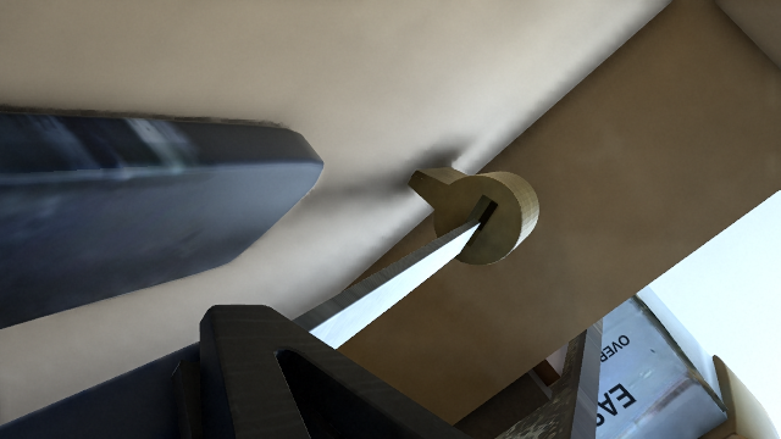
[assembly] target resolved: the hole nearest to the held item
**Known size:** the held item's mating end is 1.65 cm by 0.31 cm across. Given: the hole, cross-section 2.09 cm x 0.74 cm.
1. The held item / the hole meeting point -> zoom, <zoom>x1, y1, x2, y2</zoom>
<zoom>400, 140, 560, 300</zoom>
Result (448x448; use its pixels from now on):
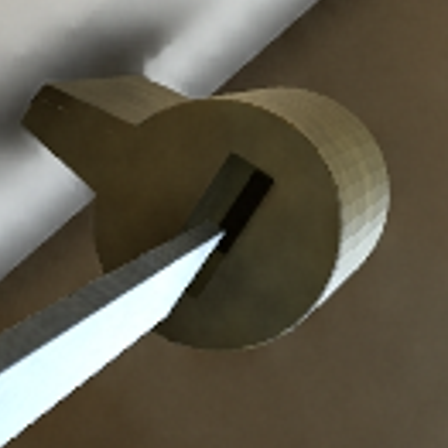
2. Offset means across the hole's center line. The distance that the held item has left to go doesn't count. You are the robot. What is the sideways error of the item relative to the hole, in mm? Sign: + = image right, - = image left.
-3.1 mm
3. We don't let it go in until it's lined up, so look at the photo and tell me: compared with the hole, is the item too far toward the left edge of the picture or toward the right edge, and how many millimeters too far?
Toward the left edge, 3.1 mm
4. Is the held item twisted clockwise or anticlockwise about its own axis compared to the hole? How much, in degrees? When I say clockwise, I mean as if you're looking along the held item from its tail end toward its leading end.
1.8 deg clockwise
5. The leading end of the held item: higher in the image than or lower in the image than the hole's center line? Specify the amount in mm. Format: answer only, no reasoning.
5.8 mm lower
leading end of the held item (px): (186, 268)
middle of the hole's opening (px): (213, 226)
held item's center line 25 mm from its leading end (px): (145, 296)
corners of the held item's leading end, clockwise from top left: (209, 219), (225, 230), (164, 317), (148, 306)
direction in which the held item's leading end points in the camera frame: [0.33, -0.12, 0.94]
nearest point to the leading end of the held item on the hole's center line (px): (209, 228)
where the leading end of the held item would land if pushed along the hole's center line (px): (191, 266)
